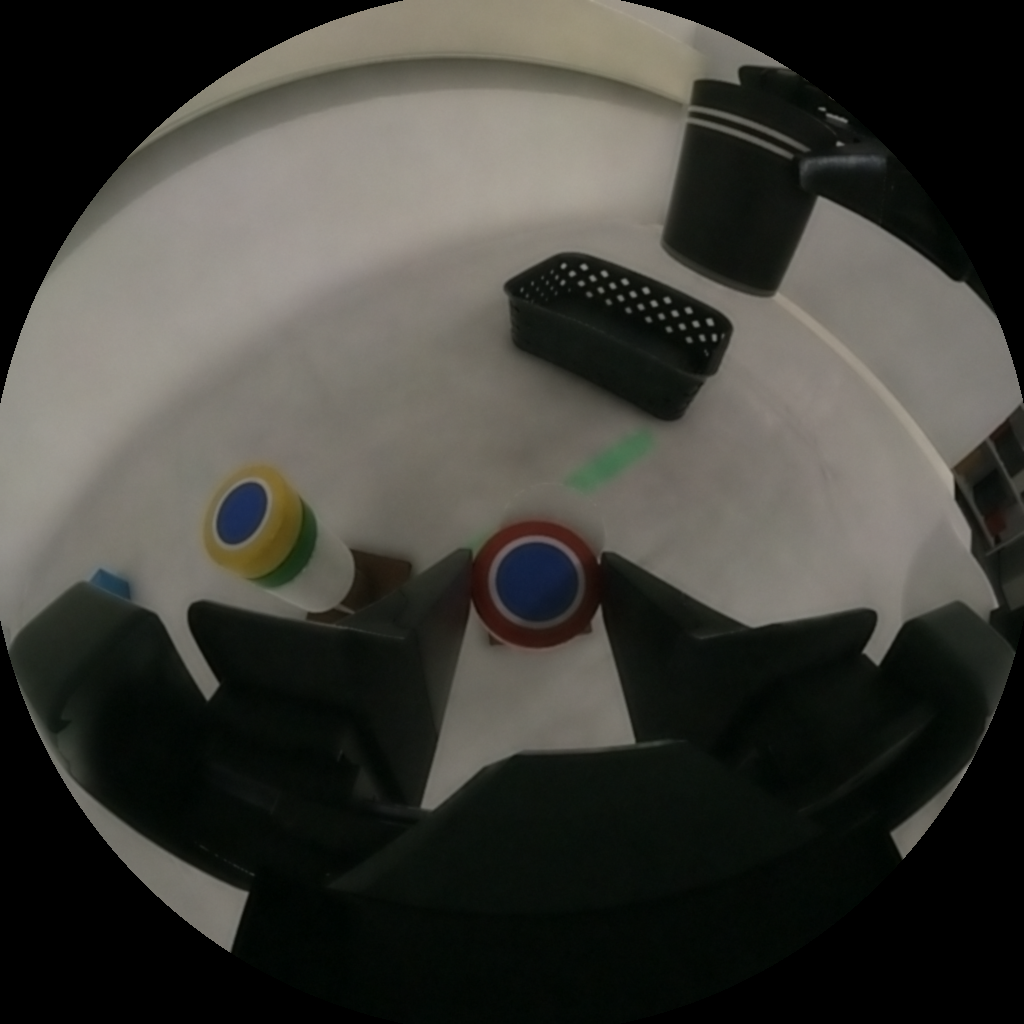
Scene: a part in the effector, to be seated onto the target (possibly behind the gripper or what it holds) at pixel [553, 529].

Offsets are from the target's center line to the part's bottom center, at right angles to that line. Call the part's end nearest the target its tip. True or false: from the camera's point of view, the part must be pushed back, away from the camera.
True
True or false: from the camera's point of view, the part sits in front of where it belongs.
True
